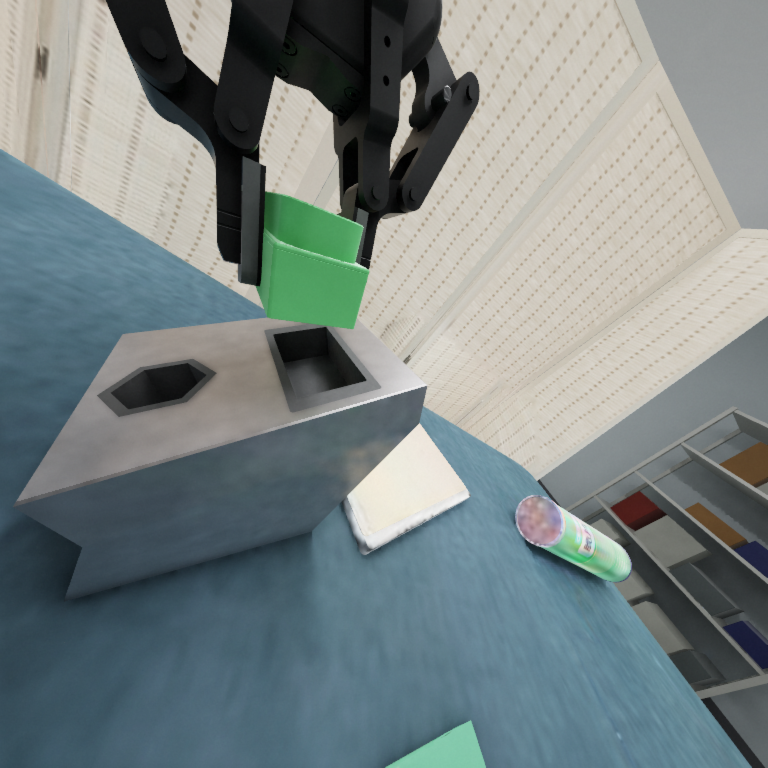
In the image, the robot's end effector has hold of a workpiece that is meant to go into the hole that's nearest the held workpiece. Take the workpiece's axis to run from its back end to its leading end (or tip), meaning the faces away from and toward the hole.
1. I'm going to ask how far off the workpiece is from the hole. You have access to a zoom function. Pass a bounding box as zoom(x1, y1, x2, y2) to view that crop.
zoom(210, 170, 510, 470)
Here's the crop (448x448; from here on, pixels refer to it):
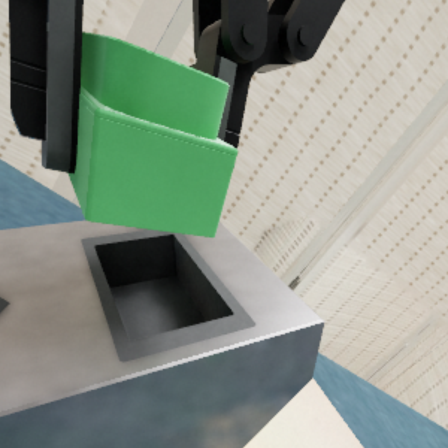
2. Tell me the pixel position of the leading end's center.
[128, 189]
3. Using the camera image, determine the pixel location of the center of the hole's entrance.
[156, 276]
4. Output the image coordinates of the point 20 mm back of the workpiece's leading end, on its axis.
[138, 117]
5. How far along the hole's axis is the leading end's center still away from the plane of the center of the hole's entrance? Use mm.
31 mm
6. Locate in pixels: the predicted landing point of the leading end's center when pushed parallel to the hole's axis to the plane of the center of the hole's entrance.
[141, 278]
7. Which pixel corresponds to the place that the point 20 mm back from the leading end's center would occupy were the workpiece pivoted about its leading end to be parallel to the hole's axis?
[117, 114]
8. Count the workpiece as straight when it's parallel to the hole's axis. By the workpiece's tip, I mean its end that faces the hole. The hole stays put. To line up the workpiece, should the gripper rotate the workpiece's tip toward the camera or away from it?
Rotate the tip 3° away from the camera.
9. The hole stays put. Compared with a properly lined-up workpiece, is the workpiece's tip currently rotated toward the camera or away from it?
The tip is rotated 3° toward the camera.
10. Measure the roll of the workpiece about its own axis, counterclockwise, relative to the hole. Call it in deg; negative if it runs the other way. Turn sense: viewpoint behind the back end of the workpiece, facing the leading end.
0
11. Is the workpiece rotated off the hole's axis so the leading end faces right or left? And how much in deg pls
16 degrees left
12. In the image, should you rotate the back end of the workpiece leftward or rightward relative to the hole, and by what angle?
Leftward, 16°
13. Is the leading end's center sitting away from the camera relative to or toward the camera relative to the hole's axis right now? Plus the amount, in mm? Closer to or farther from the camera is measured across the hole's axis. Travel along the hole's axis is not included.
1 mm toward
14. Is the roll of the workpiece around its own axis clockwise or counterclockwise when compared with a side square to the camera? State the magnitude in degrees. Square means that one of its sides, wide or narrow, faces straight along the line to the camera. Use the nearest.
14 degrees counterclockwise
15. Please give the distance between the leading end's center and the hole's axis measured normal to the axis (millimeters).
5
